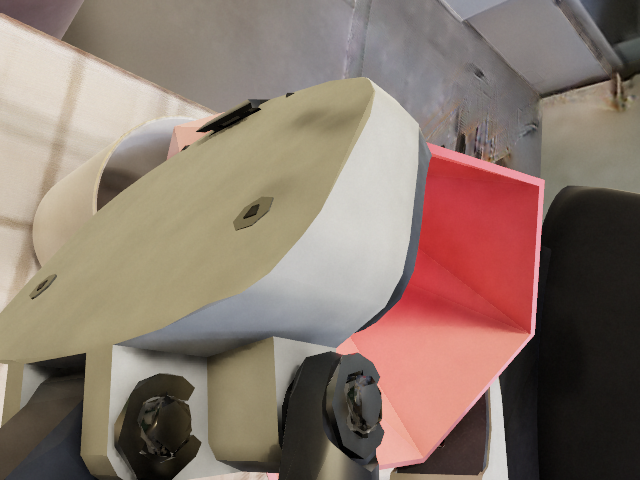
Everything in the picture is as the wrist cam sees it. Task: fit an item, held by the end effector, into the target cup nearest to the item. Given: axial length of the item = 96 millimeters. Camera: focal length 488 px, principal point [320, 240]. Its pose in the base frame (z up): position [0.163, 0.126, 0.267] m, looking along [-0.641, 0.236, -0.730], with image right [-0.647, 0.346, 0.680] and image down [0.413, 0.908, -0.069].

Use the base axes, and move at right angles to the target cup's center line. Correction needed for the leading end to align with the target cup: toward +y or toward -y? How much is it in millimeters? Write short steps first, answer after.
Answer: Move toward the bottom of the picture ≈ 6.4 mm, along [0.16, 0.99, 0.00]
Move further from the camera ≈ -3.1 mm, along [-0.99, 0.16, 0.00]
y: 6.4 × 0.99 + -3.1 × 0.16 = 5.8 mm
Answer: +y, 5.8 mm
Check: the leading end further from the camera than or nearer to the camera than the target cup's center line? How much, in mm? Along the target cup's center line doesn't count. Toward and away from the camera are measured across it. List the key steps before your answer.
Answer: Leading end at [235, 183], target cup at [195, 212]
Gap along the axis ≈ 25.7 mm
Pushed straight in, it lands at [197, 194]
Its miss has a component of 7.4 px further from the camera
Scale that way ≈ 2.37 px/mm
Offset = 7.4 / 2.37 = 3.1 mm
Answer: further, 3.1 mm
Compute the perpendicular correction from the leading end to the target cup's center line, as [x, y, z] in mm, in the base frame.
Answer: [4.1, 5.9, 0.0]
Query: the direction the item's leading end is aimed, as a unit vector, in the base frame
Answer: [-0.37, -0.30, -0.88]
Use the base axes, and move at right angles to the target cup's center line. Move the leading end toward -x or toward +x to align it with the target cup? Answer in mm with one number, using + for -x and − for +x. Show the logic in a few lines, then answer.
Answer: Move toward the bottom of the picture ≈ 6.4 mm, along [0.16, 0.99, 0.00]
Move further from the camera ≈ -3.1 mm, along [-0.99, 0.16, 0.00]
x: 6.4 × 0.16 + -3.1 × -0.99 = 4.1 mm
Answer: -4.1
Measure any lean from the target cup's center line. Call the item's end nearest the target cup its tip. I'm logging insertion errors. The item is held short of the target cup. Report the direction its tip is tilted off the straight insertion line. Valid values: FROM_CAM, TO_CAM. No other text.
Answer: FROM_CAM
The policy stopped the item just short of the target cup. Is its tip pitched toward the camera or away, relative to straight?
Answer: Its tip is pitched away from the camera.
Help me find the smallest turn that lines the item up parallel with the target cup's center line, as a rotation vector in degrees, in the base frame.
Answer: [18, -22, 0]
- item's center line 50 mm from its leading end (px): [299, 237]
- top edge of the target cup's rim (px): [168, 118]
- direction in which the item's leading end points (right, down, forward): [-0.46, -0.36, 0.81]
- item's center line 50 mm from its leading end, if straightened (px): [340, 154]
